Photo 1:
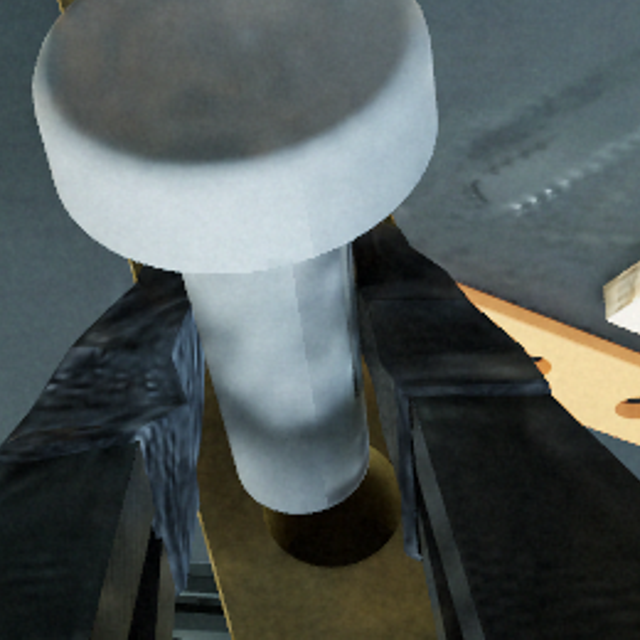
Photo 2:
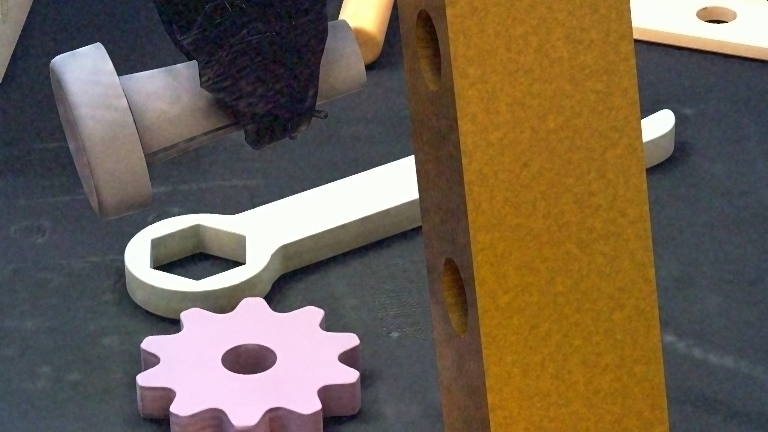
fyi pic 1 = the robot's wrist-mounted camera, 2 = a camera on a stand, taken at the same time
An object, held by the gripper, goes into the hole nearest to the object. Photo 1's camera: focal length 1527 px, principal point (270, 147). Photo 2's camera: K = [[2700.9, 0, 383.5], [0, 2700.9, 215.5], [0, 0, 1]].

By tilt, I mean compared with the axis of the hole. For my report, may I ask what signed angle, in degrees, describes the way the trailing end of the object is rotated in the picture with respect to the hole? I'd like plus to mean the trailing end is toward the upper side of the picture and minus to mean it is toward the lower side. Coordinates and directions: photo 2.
-8°

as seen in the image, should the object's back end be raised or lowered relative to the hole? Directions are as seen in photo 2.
it should be raised.

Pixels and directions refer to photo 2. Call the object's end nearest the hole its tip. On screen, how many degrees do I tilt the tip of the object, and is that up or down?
8°, down

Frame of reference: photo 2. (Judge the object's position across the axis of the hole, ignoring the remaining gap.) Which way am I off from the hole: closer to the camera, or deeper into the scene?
Closer to the camera.

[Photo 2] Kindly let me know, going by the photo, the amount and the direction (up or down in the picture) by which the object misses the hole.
Up, 2 mm

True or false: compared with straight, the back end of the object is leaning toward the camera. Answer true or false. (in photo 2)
false
